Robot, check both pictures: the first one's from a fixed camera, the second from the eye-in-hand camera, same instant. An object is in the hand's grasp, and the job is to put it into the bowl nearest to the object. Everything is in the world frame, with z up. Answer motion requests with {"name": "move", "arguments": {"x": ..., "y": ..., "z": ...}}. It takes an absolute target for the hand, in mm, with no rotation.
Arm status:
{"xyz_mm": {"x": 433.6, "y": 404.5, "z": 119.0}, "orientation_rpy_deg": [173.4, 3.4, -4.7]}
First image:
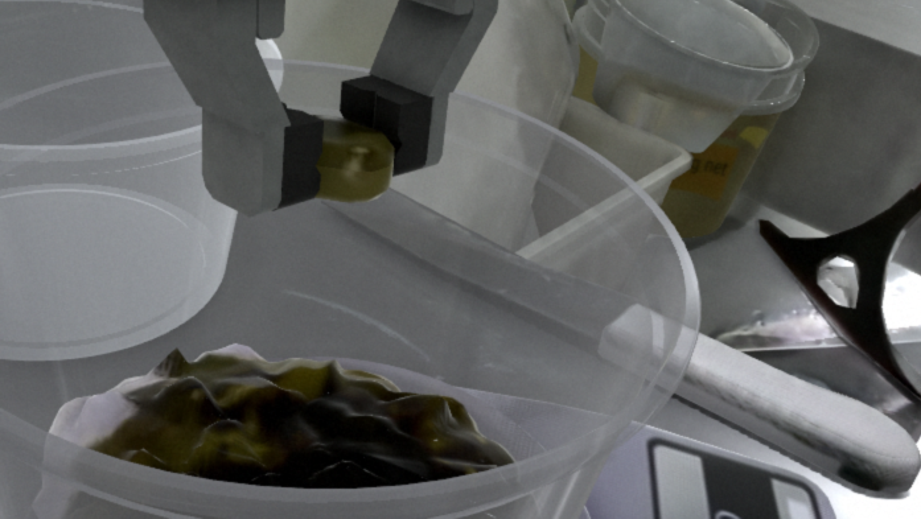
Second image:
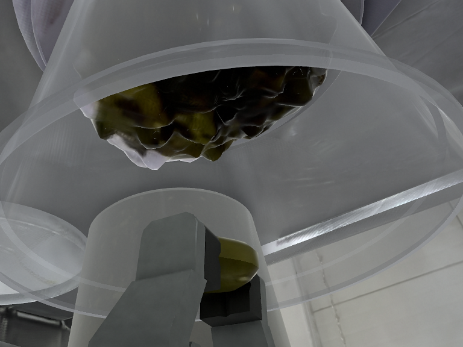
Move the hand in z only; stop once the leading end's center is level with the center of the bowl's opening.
{"name": "move", "arguments": {"x": 433.6, "y": 404.5, "z": 115.8}}
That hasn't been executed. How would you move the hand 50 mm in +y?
{"name": "move", "arguments": {"x": 433.6, "y": 454.5, "z": 119.0}}
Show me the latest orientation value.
[173.4, 3.4, -4.7]
